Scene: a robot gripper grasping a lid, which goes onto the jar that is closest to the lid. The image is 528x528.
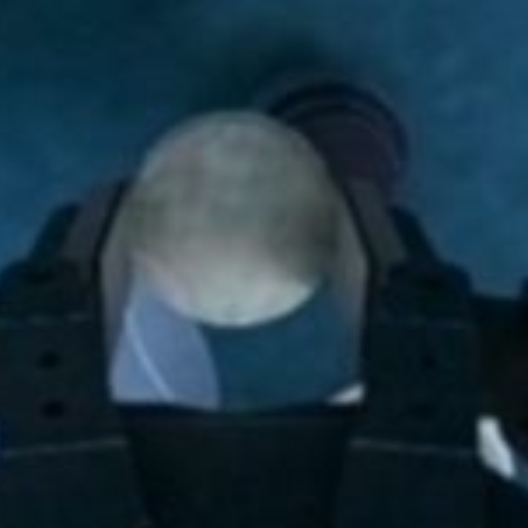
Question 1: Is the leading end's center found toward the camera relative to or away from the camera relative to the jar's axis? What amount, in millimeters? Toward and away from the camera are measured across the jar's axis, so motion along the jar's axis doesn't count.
toward, 8 mm

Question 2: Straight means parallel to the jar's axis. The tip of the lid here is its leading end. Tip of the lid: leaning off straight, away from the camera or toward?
Away

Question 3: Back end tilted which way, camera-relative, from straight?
Toward the camera.
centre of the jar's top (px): [332, 179]
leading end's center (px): [233, 211]
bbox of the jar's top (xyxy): [258, 108, 404, 244]
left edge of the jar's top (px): [257, 188]
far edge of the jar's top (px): [338, 245]
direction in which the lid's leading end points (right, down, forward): [-0.03, -0.15, 0.99]
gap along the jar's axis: 29 mm
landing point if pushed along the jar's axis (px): [234, 158]
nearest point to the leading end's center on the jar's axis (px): [346, 234]
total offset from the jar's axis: 23 mm
